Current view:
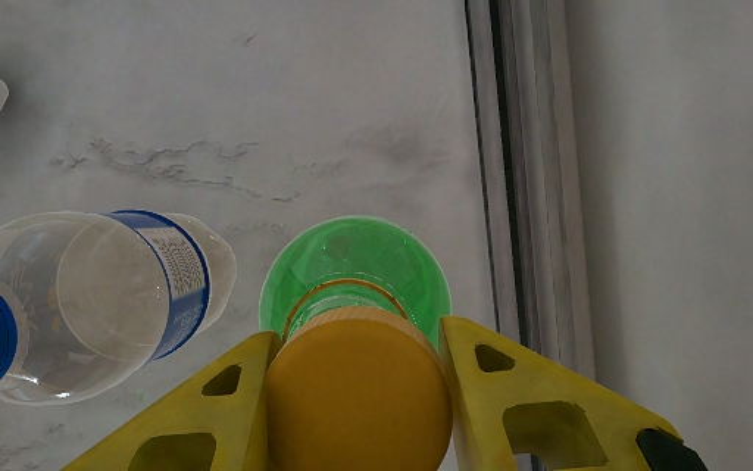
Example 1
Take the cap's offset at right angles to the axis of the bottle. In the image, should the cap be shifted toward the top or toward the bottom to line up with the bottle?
Toward the top
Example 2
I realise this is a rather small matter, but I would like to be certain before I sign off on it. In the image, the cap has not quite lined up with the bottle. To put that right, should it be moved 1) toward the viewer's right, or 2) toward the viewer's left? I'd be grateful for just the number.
2
